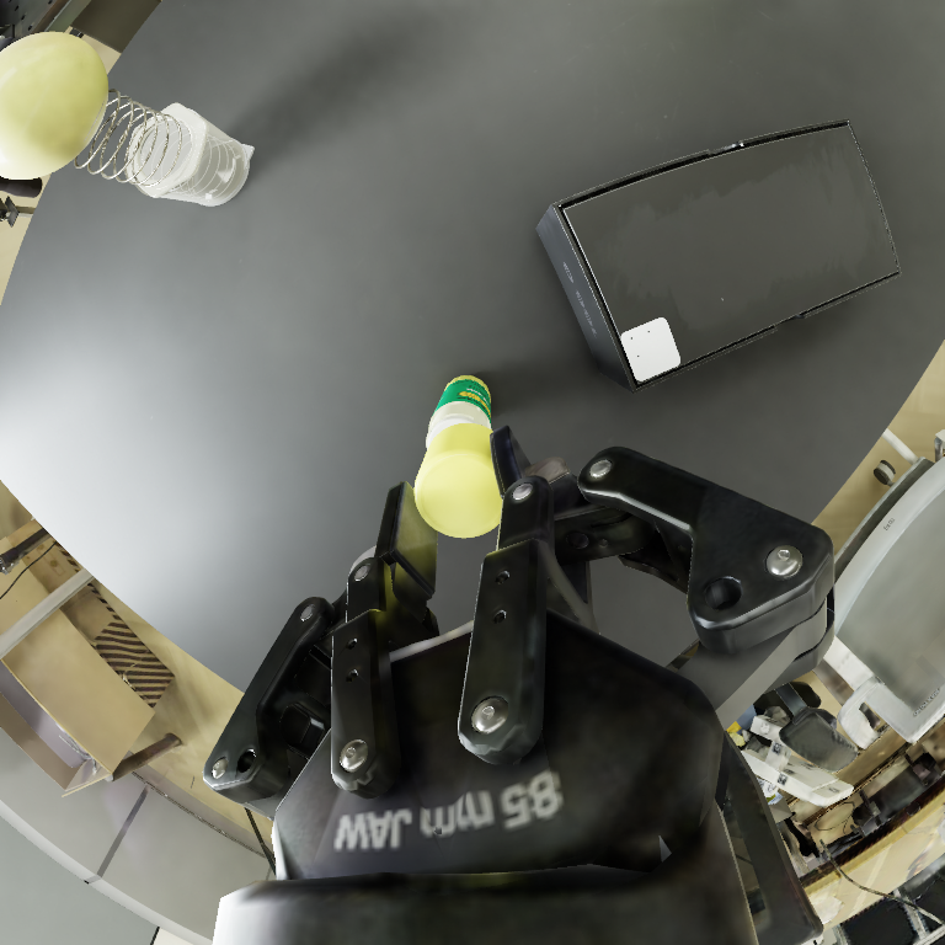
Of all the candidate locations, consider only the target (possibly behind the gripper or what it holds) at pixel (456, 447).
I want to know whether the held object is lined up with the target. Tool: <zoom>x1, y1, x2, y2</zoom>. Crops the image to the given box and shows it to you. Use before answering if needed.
<zoom>380, 380, 540, 540</zoom>
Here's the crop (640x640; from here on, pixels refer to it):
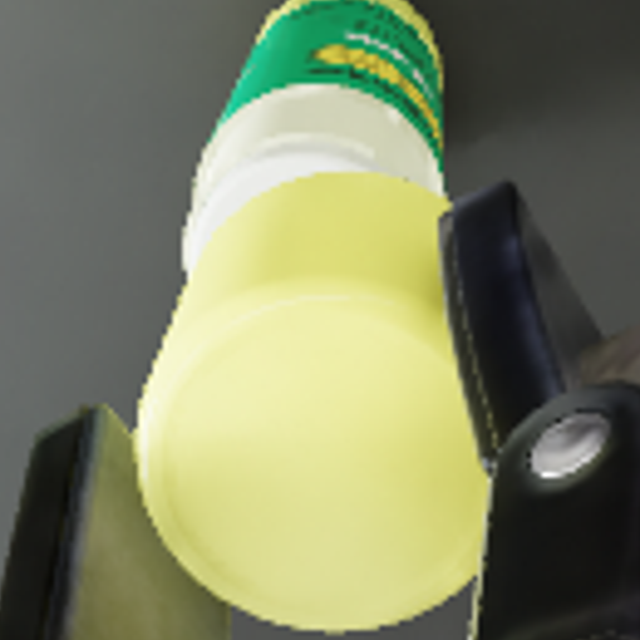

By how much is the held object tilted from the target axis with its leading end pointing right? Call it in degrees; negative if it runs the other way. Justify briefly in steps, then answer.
Leading end at [350, 332]
20 mm back along its center line: [335, 420]
If it were straight, that would be at [341, 409]
The difference has a component of 4.6 px left
At about 12.31 px/mm, that's 4.6 / 12.31 = 0.4 mm
Its tail end leans asin(0.4 / 20) = 1° that way, so its leading end points right
Answer: 1

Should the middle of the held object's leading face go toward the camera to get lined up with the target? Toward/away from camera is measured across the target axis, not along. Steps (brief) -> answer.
Leading end at [350, 332], target at [306, 268]
Gap along the axis ≈ 28.3 mm
Pushed straight on, it lands at [360, 246]
Its miss has a component of 29.2 px toward the camera
Scale that way ≈ 9.15 px/mm
Offset = 29.2 / 9.15 = 3.2 mm
Answer: No

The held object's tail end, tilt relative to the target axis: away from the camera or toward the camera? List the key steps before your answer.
If it were straight, the held object would be seen about 18° from end-on
It's seen about 21° from end-on
Its tail end leans 21 - 18 = 3° away from the camera, so its leading end points toward the camera
Answer: Away
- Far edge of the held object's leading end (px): [326, 482]
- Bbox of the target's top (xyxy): [190, 153, 423, 378]
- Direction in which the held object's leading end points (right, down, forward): [0.05, -0.38, 0.92]
